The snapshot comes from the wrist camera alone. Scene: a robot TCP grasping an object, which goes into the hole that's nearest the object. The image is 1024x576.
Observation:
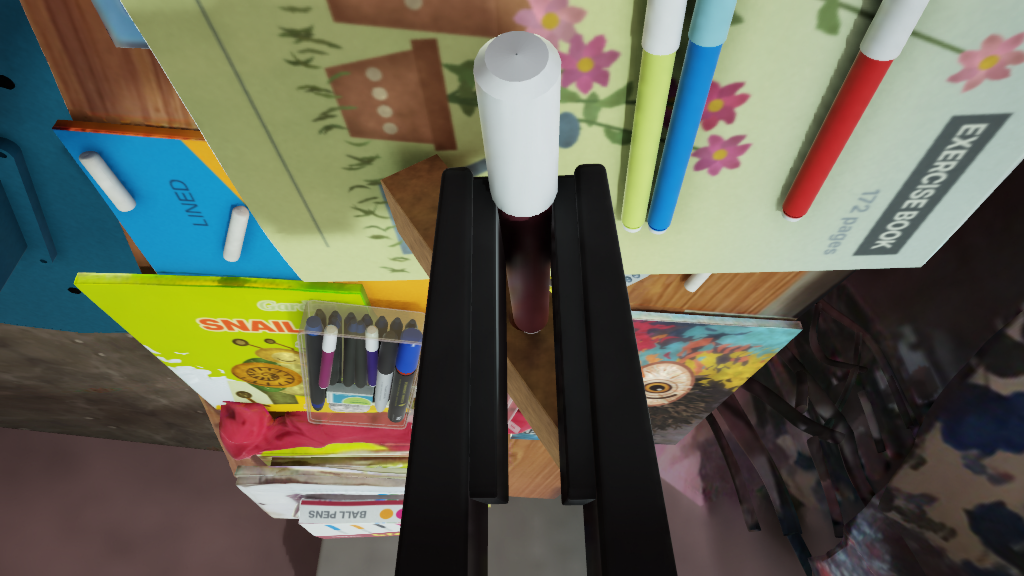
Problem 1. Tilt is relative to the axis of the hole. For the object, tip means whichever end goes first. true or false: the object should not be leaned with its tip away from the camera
true
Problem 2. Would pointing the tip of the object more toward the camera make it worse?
No
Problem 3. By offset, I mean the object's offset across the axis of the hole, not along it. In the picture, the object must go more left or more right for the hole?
More left
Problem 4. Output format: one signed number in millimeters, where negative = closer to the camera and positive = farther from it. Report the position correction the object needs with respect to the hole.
3
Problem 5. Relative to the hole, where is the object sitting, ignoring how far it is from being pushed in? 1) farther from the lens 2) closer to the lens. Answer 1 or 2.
2
